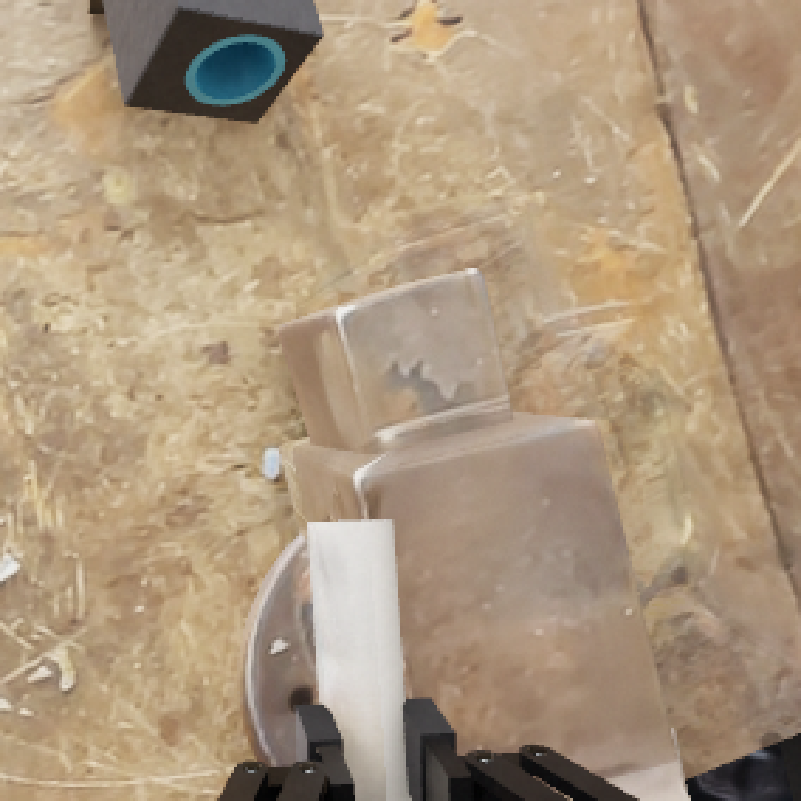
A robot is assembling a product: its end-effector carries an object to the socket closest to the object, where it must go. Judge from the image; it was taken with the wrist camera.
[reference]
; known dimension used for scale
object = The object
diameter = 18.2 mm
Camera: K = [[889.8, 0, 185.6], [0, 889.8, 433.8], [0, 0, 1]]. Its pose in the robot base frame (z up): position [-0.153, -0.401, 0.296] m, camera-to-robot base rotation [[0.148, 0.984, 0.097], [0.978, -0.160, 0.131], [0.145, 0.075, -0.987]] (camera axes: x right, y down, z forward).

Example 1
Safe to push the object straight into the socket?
No. Tilt the object's back end 10 degrees right and 12 degrees towards the camera, pivoting on its leading end. Then slide it straight in.
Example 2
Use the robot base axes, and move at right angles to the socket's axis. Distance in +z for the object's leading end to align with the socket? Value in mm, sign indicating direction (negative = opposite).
-0.1
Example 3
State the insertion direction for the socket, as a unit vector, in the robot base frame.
[-0.92, 0.00, -0.38]
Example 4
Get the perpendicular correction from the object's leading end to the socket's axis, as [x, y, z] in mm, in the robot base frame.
[0.0, -0.2, -0.1]
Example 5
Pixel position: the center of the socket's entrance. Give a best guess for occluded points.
[235, 71]
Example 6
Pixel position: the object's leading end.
[349, 519]
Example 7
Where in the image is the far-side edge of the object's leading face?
[350, 517]
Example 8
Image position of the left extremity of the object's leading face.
[307, 521]
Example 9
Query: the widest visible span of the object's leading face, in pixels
85 px
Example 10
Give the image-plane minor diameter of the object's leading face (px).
3 px
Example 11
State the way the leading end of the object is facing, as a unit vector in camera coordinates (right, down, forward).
[-0.05, -1.00, 0.06]
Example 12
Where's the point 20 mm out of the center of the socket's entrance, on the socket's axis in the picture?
[252, 137]
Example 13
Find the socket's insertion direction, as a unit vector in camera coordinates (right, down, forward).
[-0.19, -0.94, 0.29]
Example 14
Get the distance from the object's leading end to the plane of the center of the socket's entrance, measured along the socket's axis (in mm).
118.8 mm
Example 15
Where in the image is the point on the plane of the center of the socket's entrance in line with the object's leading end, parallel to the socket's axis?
[236, 71]
